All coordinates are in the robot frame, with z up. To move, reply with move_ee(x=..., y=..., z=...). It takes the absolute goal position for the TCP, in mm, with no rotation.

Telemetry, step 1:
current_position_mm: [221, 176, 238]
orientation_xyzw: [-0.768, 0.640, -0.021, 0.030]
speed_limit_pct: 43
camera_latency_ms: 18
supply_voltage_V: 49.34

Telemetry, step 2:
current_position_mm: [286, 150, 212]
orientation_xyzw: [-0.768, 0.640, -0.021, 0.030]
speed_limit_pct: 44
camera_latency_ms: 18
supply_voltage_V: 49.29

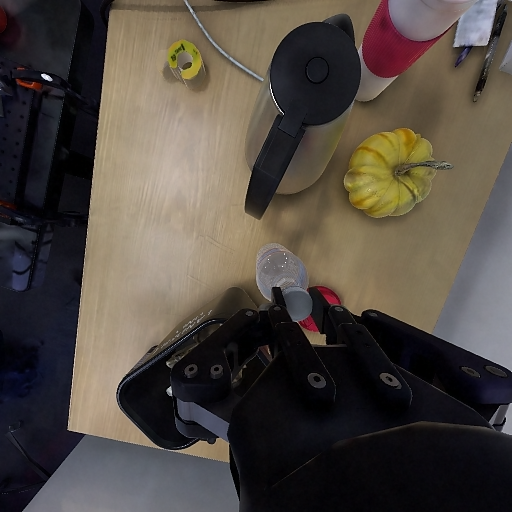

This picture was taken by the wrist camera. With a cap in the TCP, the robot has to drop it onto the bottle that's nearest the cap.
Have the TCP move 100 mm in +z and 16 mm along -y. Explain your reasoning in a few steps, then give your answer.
Now at [286, 150, 212]
Move by [0, -16, 100]
x: 286 + 0 = 286
y: 150 - 16 = 134
z: 212 + 100 = 312
Final answer: move_ee(x=286, y=134, z=312)
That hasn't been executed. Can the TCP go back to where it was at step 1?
move_ee(x=221, y=176, z=238)
